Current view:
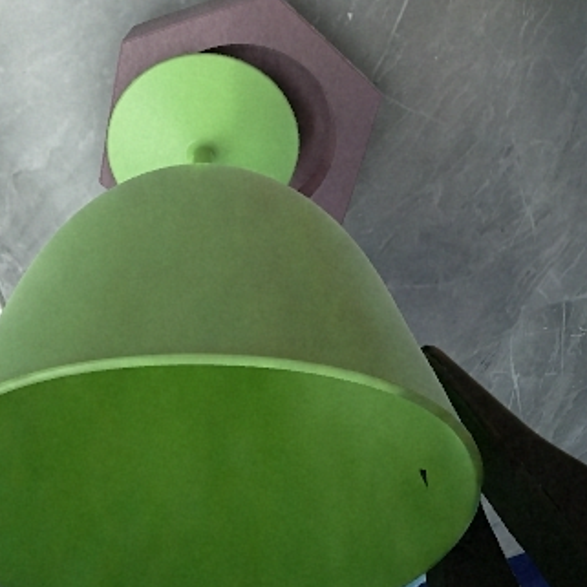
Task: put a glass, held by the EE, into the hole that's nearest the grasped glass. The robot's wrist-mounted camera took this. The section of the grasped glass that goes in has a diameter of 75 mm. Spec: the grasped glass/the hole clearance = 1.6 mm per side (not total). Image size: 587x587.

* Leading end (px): [202, 147]
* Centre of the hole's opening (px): [238, 141]
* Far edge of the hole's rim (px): [241, 227]
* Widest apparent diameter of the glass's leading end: 190 px
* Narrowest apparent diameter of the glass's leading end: 177 px
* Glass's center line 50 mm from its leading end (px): [202, 205]
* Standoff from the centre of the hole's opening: 2.4 mm
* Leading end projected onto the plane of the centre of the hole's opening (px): [203, 144]
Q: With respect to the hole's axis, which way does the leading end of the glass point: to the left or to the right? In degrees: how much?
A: Left, 0.6°
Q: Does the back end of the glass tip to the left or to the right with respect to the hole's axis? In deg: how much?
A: Right, 0.6°
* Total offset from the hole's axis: 14.2 mm
